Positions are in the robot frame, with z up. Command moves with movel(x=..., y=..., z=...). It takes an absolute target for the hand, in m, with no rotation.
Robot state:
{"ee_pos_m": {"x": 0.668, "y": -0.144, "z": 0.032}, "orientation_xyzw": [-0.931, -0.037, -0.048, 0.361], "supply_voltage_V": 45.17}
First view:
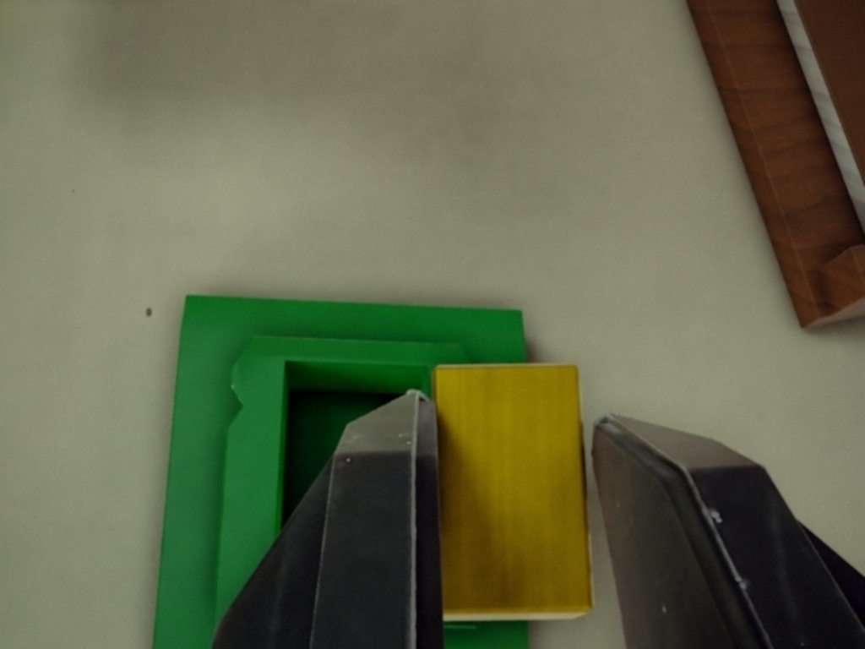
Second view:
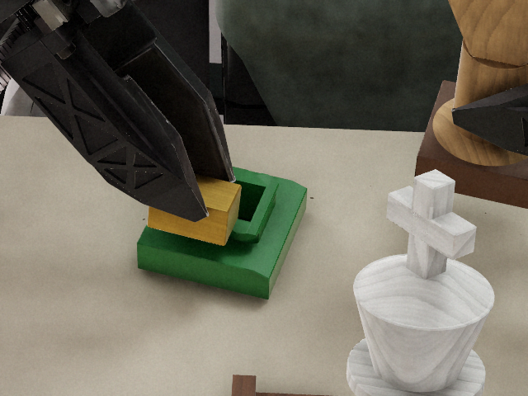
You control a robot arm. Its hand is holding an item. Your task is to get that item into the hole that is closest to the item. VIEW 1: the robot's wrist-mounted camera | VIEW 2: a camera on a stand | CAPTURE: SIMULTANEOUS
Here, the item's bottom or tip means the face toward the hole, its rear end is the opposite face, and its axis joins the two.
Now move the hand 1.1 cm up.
movel(x=0.668, y=-0.144, z=0.043)
